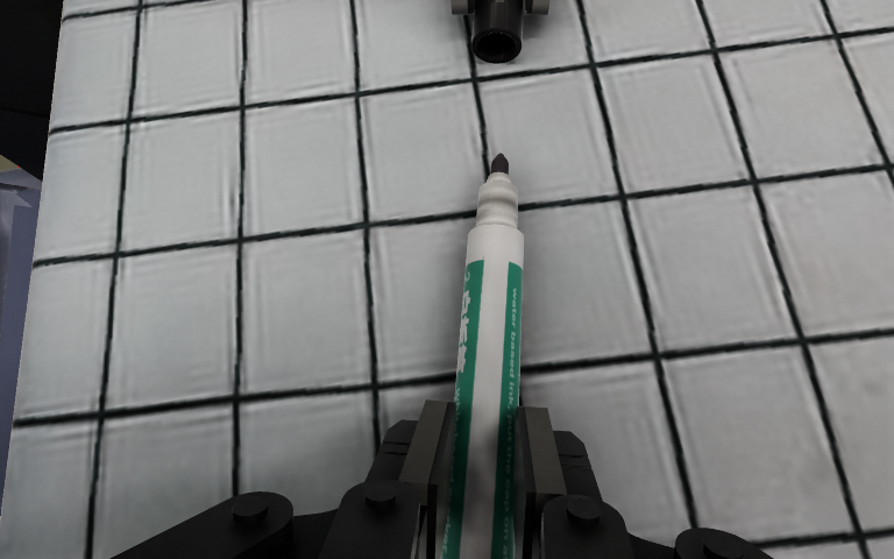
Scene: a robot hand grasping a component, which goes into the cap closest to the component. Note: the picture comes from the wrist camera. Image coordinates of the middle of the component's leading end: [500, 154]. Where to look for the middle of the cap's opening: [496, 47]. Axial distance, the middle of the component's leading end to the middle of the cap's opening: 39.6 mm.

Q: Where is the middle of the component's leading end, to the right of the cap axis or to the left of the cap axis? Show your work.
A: Leading end at [500, 154], cap at [496, 47]
Gap along the axis ≈ 39.6 mm
Pushed straight in, it lands at [506, 40]
Its miss has a component of 9.6 px to the right
Scale that way ≈ 3.25 px/mm
Offset = 9.6 / 3.25 = 3.0 mm
Answer: right
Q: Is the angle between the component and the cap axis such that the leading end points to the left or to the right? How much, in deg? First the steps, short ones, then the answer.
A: Leading end at [500, 154]
50 mm back along its center line: [491, 322]
If it were straight, that would be at [491, 325]
The difference has a component of 1.0 px to the left
At about 3.95 px/mm, that's 1.0 / 3.95 = 0.3 mm
Its rear end leans asin(0.3 / 50) = 0° that way
Answer: 0 deg
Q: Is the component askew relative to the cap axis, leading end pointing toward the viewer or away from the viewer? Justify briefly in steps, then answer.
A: If it were straight, the component would be seen about 59° from end-on
It's seen about 56° from end-on
Its rear end leans 59 - 56 = 3° toward the viewer, so its leading end points away from the viewer
Answer: away
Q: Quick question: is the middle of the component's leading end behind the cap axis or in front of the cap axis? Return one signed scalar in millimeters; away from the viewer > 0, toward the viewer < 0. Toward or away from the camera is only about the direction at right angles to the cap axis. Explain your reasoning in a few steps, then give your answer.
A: Leading end at [500, 154], cap at [496, 47]
Gap along the axis ≈ 39.6 mm
Pushed straight in, it lands at [506, 40]
Its miss has a component of 7.3 px toward the viewer
Scale that way ≈ 2.3 px/mm
Offset = 7.3 / 2.3 = 3.2 mm
Answer: -3.2
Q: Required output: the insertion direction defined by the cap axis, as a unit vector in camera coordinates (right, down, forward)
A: [0.07, -0.95, 0.31]
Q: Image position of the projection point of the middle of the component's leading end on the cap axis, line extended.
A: [490, 159]
